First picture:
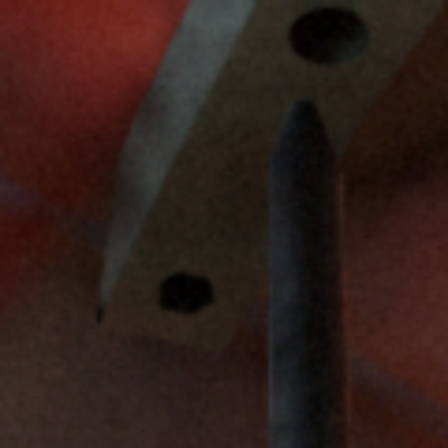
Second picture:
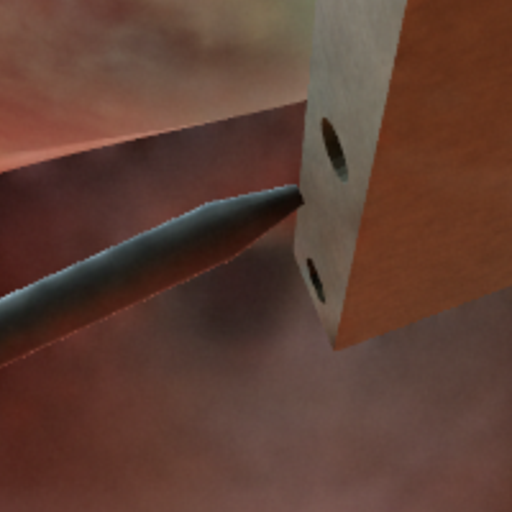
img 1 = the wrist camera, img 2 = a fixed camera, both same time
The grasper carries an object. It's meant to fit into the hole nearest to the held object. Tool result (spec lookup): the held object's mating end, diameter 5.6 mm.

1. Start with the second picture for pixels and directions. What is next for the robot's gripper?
Swing the object's rear end 5° up in the image and 5° closer to the camera, pivoting on its leading end. Move the object 2.8 mm up in the image and 5.4 mm closer to the camera. Then slide it straight in.
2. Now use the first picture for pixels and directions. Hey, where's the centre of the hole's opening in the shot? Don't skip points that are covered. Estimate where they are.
(329, 36)
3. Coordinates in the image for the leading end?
(303, 107)
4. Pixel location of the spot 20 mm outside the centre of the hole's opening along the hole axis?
(331, 163)
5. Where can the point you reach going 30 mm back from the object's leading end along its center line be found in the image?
(302, 362)
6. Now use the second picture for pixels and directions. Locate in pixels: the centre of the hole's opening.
(334, 150)
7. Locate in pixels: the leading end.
(300, 194)
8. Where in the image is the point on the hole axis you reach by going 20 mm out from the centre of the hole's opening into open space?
(118, 223)
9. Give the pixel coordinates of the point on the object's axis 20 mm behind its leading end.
(100, 284)
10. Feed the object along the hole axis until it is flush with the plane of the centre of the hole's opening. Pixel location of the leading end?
(332, 183)
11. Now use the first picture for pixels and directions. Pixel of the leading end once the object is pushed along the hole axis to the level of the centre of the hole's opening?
(303, 89)
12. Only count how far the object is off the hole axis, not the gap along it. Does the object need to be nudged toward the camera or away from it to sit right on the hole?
Toward it
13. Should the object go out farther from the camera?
No
